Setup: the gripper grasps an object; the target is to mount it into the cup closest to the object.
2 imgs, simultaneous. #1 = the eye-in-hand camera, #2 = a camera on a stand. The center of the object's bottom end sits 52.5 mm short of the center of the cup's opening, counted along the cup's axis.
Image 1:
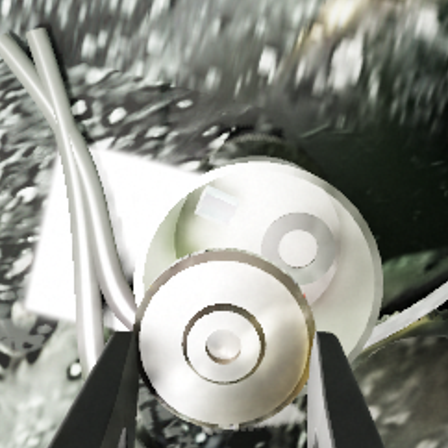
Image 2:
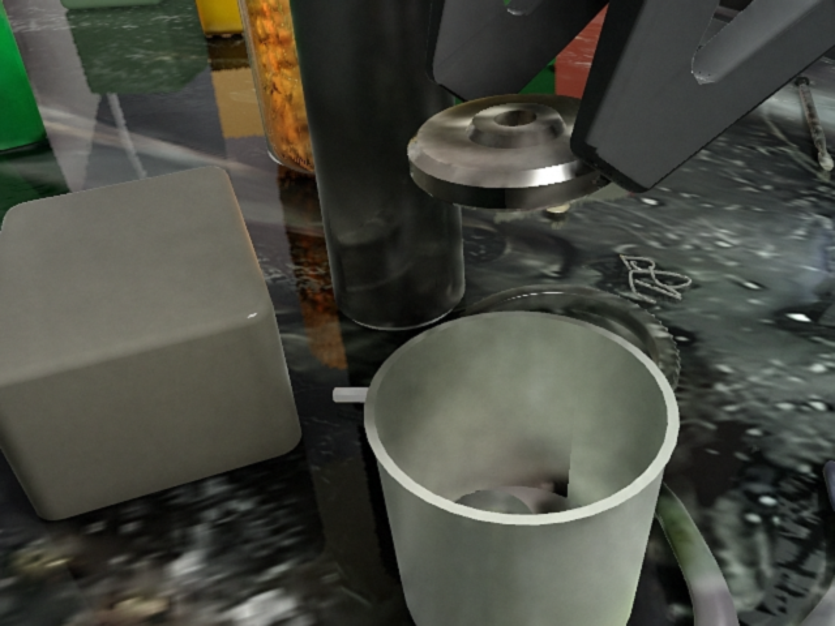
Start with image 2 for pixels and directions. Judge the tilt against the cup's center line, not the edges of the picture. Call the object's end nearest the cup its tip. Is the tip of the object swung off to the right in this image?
Yes.
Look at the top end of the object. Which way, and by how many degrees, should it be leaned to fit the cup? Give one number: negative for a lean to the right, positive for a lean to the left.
-2°
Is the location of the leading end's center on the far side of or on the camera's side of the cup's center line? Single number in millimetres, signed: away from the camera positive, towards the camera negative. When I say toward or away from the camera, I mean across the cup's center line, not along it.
-7.6
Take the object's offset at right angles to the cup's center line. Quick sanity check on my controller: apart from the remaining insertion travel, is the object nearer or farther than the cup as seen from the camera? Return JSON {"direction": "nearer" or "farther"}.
{"direction": "nearer"}
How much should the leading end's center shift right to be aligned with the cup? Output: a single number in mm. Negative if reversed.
0.3
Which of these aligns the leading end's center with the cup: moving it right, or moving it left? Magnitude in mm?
0.3 mm right
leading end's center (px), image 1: (224, 334)
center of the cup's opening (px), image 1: (257, 286)
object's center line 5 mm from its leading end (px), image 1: (223, 343)
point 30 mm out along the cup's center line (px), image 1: (257, 323)
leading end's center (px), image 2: (516, 164)
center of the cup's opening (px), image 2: (517, 399)
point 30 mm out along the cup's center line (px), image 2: (518, 268)
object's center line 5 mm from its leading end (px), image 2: (515, 131)
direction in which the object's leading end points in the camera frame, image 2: [0.10, 0.81, 0.58]
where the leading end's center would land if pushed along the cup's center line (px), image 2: (515, 427)
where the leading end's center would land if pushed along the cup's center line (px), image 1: (233, 266)
